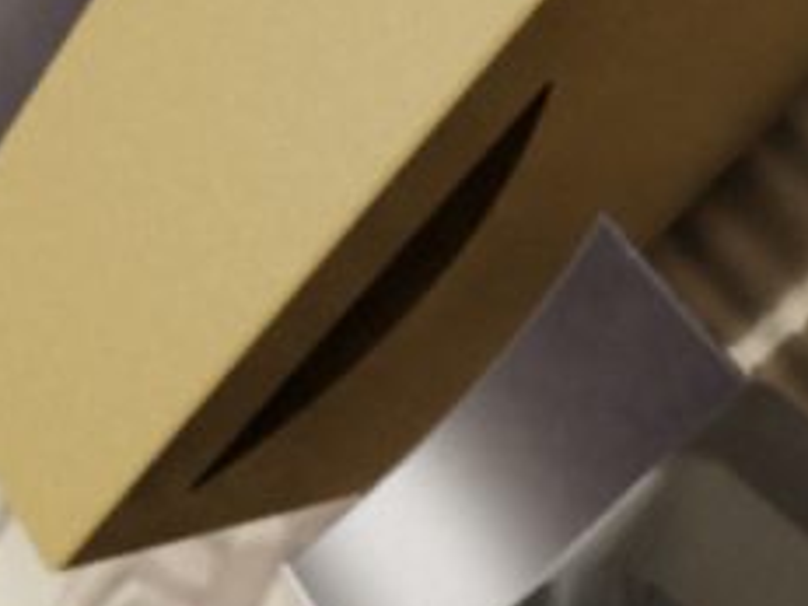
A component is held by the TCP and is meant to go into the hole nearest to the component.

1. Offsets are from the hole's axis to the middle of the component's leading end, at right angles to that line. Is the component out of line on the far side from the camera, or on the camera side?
On the far side from the camera, 6.4 mm.

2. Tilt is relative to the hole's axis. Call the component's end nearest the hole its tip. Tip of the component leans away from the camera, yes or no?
Yes

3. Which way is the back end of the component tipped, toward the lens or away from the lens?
Toward the lens

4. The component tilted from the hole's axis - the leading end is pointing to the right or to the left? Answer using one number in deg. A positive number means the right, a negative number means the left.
-0.8
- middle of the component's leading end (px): (445, 401)
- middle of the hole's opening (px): (382, 307)
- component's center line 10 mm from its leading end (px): (508, 487)
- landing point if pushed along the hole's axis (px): (393, 330)
